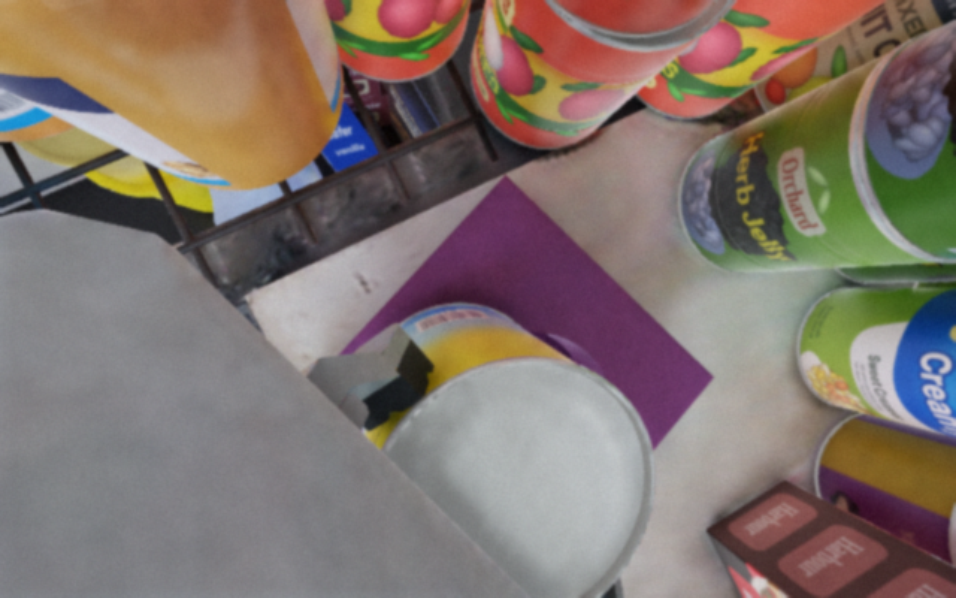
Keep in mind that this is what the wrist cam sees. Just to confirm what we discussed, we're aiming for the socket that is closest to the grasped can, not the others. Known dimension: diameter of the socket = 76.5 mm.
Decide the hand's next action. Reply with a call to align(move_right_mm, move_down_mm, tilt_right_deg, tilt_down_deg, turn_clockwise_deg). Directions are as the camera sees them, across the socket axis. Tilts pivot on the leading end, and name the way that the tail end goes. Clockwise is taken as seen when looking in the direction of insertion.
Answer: align(34.5, 14.5, -6, -9, 0)
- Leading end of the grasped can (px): (456, 395)
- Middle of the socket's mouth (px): (532, 420)
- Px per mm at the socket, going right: 2.2
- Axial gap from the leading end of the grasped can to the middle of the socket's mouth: 13 mm
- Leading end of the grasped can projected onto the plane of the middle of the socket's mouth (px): (453, 389)
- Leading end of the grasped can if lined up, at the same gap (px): (540, 428)
